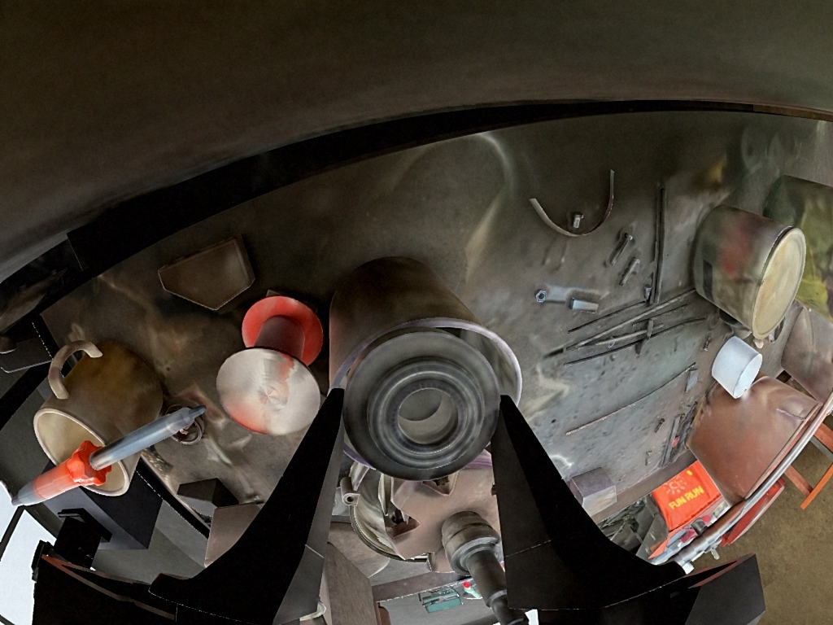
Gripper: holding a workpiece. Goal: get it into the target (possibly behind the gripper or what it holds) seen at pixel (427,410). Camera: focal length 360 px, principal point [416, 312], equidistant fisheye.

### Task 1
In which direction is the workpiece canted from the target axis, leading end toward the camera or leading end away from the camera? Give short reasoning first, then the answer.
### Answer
Leading end at [416, 397]
20 mm back along its center line: [426, 416]
If it were straight, that would be at [430, 437]
The difference has a component of 17.5 px toward the camera
At about 2.34 px/mm, that's 17.5 / 2.34 = 7.5 mm
Its rear end leans asin(7.5 / 20) = 22° that way, so its leading end points away from the camera
=> Away
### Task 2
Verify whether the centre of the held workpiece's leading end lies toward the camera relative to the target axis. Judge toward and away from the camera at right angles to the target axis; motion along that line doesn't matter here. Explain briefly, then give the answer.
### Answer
Leading end at [416, 397], target at [427, 410]
Gap along the axis ≈ 20.0 mm
Pushed straight in, it lands at [406, 365]
Its miss has a component of 48.6 px toward the camera
Scale that way ≈ 1.88 px/mm
Offset = 48.6 / 1.88 = 25.9 mm
=> Yes
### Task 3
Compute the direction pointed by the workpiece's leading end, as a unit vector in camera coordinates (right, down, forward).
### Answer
[-0.14, -0.05, 0.99]
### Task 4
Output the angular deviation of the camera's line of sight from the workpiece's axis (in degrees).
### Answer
18°
